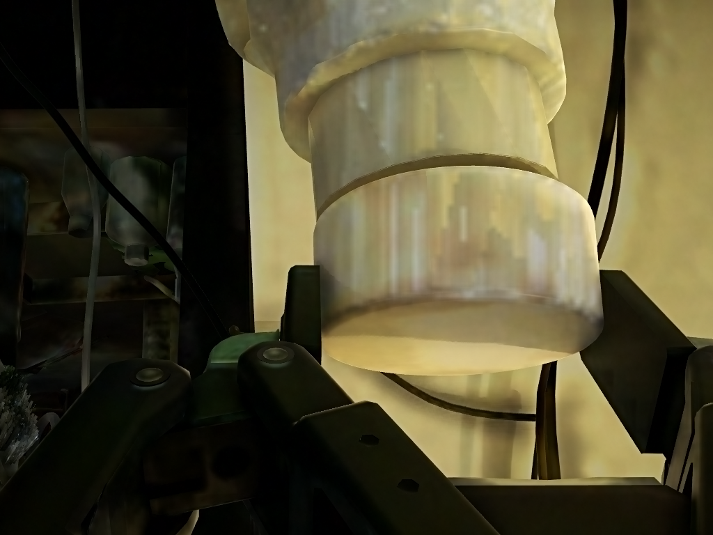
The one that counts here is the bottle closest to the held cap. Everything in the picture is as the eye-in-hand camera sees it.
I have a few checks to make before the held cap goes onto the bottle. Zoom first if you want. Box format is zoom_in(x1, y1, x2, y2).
zoom_in(283, 0, 713, 430)
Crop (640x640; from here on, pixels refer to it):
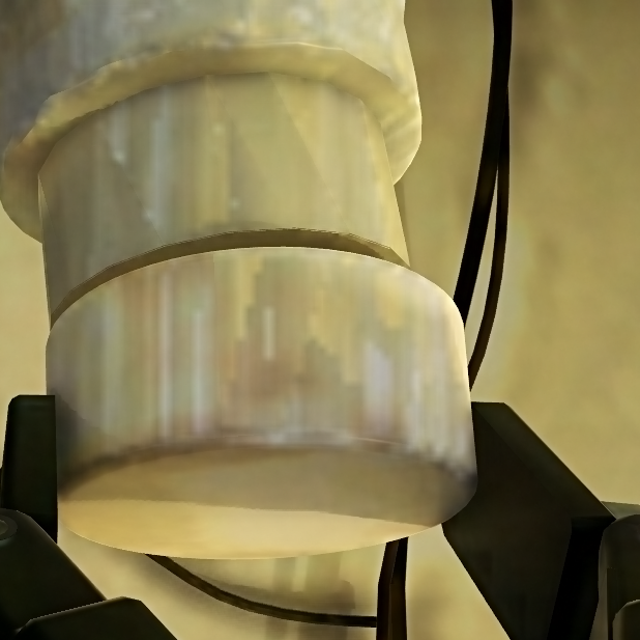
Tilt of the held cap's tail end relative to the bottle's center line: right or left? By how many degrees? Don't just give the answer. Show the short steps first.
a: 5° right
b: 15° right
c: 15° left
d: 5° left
Leading end at (249, 342)
20 mm back along its center line: (256, 468)
If it were straight, that would be at (269, 469)
The difference has a component of 12.4 px left
At about 6.93 px/mm, that's 12.4 / 6.93 = 1.8 mm
Its tail end leans asin(1.8 / 20) = 5° that way, so its leading end points right
Final answer: d
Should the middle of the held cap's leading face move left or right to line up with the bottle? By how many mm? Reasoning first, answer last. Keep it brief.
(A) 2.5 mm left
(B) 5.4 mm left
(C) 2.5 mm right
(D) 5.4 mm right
Leading end at (249, 342), bottle at (229, 315)
Gap along the axis ≈ 5.0 mm
Pushed straight on, it lands at (245, 312)
Its miss has a component of 16.1 px right
Scale that way ≈ 6.57 px/mm
Offset = 16.1 / 6.57 = 2.5 mm
Final answer: A
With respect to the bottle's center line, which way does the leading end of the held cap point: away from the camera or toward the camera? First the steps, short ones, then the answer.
Leading end at (249, 342)
20 mm back along its center line: (256, 468)
If it were straight, that would be at (269, 469)
The difference has a component of 2.0 px toward the camera
At about 1.73 px/mm, that's 2.0 / 1.73 = 1.2 mm
Its tail end leans asin(1.2 / 20) = 3° that way, so its leading end points away from the camera
Final answer: Away
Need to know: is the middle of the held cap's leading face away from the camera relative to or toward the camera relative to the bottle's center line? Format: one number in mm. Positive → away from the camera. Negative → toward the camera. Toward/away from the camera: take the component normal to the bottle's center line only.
-0.3
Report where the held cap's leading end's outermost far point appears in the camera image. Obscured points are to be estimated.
(258, 413)
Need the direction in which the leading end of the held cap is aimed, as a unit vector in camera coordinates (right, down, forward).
[0.00, -0.93, 0.37]
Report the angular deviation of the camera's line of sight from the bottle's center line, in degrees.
68°
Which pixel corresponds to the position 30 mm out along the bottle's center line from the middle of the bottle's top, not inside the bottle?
(257, 505)
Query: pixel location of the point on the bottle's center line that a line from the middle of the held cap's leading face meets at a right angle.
(233, 345)
